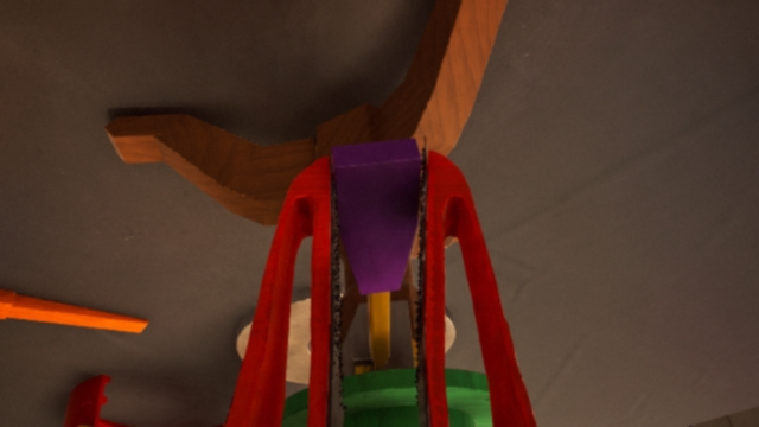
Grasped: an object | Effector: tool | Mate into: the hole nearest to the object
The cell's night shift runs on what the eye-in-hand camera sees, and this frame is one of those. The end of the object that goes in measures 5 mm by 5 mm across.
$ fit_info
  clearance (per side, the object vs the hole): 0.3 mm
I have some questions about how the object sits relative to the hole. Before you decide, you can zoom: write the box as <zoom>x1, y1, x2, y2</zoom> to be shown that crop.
<zoom>320, 270, 460, 410</zoom>
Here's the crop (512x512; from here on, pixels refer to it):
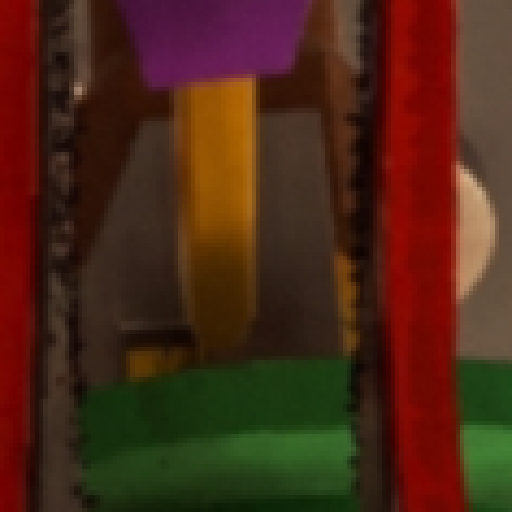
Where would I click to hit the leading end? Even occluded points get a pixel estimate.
(218, 323)
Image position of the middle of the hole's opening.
(165, 362)
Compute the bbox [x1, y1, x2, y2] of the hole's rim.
[123, 322, 208, 404]
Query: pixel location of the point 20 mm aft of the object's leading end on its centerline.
(215, 170)
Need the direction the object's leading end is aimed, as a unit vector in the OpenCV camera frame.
[0.01, 0.68, 0.74]
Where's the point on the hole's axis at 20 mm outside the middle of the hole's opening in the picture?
(162, 250)
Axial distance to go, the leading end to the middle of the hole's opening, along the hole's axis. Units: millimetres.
2 mm
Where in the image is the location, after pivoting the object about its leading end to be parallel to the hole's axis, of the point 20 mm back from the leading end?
(220, 205)
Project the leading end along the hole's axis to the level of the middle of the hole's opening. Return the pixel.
(218, 336)
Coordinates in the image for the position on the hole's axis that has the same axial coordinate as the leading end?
(165, 350)
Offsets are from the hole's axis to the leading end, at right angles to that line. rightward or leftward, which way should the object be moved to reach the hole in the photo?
leftward
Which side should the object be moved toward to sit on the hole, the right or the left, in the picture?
left
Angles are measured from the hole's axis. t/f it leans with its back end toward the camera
false
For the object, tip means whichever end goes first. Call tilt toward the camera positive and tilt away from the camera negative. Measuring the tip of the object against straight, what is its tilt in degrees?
+8°
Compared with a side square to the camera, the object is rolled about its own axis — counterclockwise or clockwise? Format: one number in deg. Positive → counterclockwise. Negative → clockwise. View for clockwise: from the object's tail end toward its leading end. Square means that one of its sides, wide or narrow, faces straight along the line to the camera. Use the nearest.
7
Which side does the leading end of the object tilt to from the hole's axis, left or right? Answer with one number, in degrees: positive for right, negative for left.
1
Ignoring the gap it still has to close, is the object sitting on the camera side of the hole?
No
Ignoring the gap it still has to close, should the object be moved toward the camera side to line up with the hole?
Yes
